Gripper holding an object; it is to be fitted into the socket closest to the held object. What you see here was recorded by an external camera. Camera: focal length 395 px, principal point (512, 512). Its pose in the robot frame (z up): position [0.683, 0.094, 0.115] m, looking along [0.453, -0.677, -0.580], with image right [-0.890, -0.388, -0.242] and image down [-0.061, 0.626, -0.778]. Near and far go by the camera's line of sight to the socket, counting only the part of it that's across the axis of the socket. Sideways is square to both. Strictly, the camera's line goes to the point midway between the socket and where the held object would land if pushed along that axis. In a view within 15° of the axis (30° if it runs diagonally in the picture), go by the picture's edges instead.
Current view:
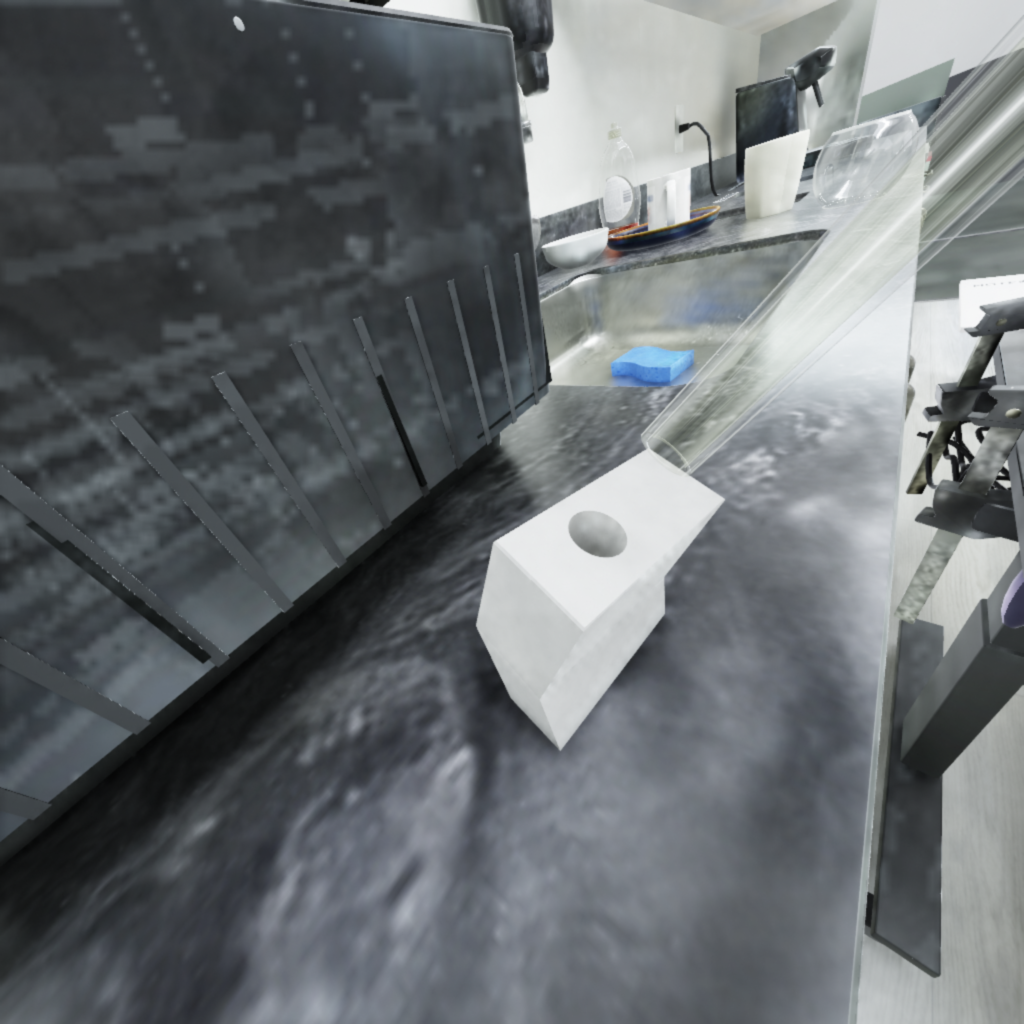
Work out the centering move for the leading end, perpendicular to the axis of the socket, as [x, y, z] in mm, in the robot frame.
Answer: [3.7, 0.2, 1.7]
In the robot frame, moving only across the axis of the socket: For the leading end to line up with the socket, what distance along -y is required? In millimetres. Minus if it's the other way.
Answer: 0
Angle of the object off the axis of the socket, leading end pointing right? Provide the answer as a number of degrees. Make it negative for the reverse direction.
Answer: -16
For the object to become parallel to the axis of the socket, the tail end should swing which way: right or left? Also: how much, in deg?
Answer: left, 16°
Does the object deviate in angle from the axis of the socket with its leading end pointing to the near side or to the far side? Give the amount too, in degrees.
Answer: near side, 10°
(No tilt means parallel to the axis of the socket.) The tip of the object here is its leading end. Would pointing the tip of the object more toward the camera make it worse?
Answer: Yes
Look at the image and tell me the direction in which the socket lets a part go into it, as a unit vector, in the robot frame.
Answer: [0.43, 0.00, -0.90]
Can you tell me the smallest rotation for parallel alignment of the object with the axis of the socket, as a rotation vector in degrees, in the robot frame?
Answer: [-7, 17, -4]
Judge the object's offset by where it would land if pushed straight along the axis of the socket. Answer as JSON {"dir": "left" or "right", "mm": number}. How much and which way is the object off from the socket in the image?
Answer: {"dir": "right", "mm": 4}
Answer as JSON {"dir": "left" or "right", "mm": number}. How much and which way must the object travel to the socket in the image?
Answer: {"dir": "left", "mm": 4}
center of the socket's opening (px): (597, 532)
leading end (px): (665, 454)
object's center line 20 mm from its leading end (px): (773, 347)
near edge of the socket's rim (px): (586, 552)
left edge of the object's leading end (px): (640, 434)
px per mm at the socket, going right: 5.0
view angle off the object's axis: 71°
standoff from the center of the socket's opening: 22 mm
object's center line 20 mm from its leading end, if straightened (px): (734, 332)
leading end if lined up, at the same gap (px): (641, 446)
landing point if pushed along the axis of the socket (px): (616, 540)
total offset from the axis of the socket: 4 mm
